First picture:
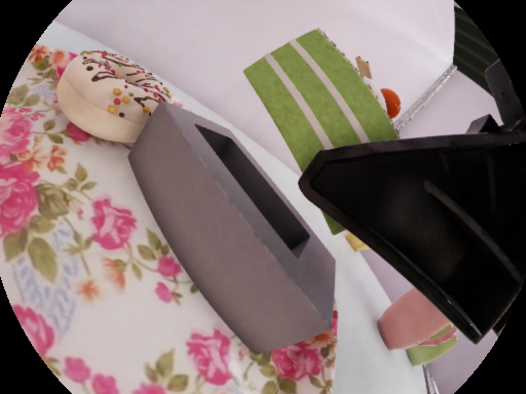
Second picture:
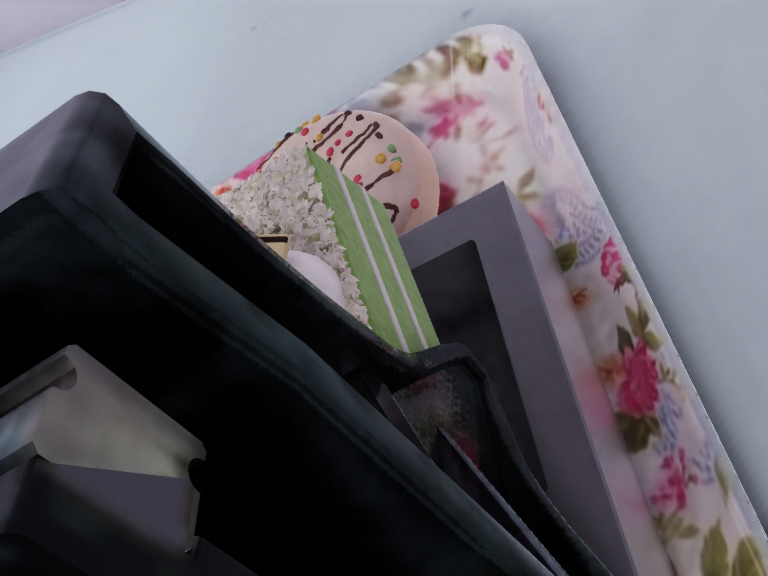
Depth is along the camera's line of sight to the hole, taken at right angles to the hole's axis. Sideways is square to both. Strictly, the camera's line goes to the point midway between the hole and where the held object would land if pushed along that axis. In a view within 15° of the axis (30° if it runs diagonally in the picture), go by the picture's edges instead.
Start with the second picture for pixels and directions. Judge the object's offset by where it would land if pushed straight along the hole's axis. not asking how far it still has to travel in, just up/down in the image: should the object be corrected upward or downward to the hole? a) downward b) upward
b
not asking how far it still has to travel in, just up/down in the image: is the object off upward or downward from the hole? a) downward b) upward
a
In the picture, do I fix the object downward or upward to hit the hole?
Fix it upward in the picture.
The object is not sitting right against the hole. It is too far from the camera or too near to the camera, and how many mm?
Too far from the camera, by 1.5 mm.
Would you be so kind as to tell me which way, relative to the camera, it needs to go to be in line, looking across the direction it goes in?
Toward the camera
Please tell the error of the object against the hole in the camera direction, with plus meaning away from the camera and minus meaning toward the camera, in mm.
+1.5 mm
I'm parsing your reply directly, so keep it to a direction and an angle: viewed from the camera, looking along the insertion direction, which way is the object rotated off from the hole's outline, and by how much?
counterclockwise 3°
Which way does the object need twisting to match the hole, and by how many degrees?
Clockwise, 3°
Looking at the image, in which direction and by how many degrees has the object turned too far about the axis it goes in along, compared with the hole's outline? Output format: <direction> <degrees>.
counterclockwise 3
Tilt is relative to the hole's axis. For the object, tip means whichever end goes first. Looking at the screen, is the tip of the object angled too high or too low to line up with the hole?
Too high
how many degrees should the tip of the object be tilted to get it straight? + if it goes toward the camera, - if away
+12°
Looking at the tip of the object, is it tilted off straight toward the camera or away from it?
Away
